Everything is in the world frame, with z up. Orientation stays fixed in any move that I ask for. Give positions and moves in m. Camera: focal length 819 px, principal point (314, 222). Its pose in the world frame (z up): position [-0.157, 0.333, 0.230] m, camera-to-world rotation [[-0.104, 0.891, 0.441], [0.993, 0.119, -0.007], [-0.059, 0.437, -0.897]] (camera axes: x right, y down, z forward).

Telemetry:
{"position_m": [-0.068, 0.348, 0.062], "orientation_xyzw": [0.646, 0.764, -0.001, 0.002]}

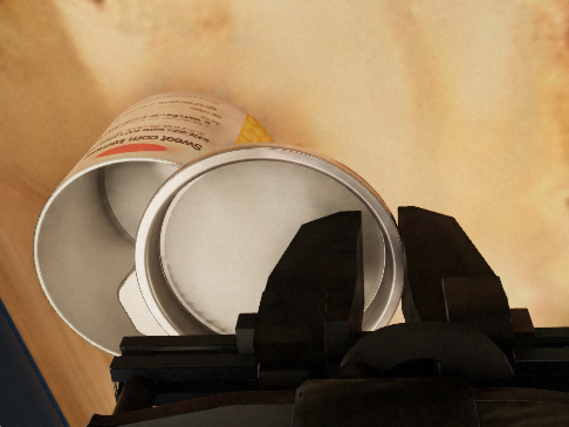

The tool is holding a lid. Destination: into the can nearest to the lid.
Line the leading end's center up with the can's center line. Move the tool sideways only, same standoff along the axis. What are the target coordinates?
[-0.056, 0.318, 0.062]
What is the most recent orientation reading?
[0.646, 0.764, -0.001, 0.002]
